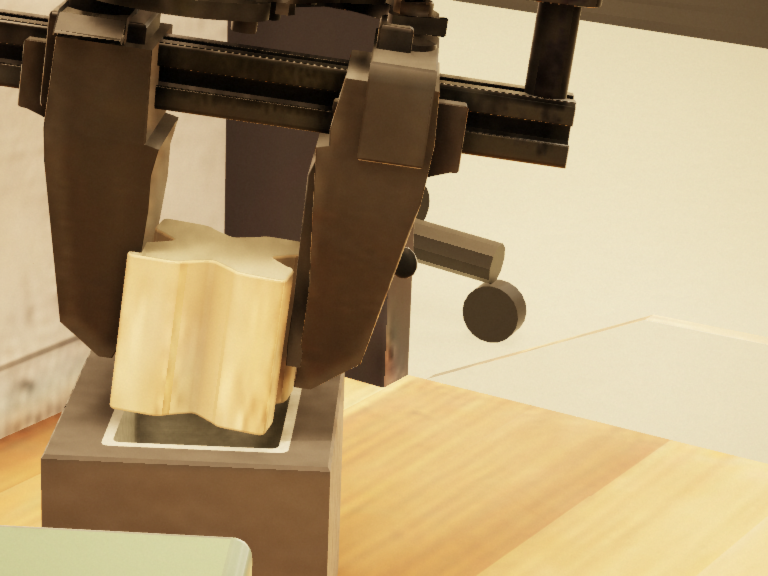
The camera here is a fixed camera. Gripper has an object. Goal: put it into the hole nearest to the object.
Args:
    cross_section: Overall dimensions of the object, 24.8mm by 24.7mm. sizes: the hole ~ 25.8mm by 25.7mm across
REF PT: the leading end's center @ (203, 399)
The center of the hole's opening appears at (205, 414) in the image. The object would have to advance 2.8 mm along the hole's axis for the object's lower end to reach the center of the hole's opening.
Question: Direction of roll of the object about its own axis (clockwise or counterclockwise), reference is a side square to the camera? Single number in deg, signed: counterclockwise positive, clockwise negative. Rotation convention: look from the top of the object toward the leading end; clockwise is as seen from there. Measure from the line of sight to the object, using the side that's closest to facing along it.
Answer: -10

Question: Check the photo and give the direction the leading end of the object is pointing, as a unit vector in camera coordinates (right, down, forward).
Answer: [-0.14, 0.95, 0.27]

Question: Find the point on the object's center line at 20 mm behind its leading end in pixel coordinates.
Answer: (219, 277)

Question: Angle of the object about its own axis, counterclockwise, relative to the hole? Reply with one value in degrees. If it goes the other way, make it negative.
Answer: -6

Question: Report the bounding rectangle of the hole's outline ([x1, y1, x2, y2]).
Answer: [112, 382, 291, 449]

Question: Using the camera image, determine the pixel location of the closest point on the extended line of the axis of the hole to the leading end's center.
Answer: (205, 398)

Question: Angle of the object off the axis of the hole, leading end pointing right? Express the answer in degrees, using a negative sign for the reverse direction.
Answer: -6

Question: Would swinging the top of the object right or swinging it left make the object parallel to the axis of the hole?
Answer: left

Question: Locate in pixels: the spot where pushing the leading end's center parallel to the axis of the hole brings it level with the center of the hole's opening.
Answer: (203, 415)

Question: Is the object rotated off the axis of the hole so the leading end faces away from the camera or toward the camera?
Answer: toward

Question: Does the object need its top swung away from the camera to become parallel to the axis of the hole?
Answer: no

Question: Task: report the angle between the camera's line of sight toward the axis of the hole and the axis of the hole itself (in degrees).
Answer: 68 deg

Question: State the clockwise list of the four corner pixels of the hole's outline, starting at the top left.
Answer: (135, 382), (291, 389), (279, 449), (112, 441)

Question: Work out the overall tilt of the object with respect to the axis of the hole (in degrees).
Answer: 7 deg
